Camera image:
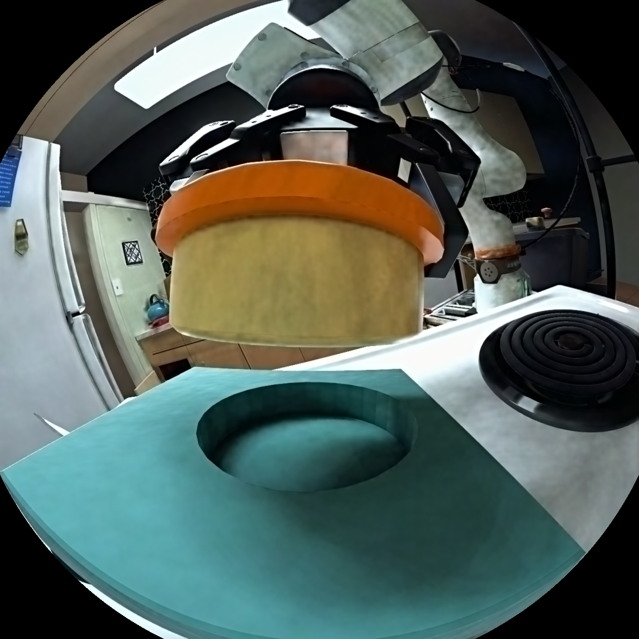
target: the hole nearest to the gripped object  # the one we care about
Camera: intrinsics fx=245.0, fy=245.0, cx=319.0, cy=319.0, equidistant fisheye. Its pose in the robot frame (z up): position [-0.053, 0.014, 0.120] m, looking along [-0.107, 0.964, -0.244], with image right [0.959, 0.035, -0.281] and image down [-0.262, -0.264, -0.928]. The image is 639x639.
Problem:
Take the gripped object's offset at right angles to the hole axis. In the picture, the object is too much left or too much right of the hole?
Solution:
Too much left
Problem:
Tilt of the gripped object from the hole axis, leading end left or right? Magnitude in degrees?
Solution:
left, 3°
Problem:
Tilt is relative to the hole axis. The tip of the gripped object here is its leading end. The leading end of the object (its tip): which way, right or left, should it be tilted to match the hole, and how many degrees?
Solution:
Right, 3°
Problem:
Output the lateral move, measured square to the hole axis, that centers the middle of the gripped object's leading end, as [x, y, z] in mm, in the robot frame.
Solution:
[1.6, 4.7, -1.4]
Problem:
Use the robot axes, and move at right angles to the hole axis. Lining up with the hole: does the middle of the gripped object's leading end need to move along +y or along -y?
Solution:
+y
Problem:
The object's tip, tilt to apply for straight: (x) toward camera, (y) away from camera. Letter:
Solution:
y
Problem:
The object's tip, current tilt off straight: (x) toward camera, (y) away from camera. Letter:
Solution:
x
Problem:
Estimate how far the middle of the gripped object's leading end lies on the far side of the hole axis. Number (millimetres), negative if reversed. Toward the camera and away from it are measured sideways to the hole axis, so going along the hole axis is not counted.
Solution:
-4
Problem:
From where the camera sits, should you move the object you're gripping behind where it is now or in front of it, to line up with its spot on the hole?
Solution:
Behind
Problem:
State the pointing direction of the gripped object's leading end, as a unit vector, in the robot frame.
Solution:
[-0.30, -0.24, -0.92]
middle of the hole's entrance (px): [306, 416]
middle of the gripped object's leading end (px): [295, 330]
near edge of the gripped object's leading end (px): [292, 348]
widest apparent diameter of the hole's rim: 220 px
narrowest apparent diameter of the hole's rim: 110 px
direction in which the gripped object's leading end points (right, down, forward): [-0.04, 1.00, 0.03]
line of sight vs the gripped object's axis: 86°
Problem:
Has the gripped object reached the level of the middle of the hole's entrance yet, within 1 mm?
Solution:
no
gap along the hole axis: 29 mm
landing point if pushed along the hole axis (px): [299, 422]
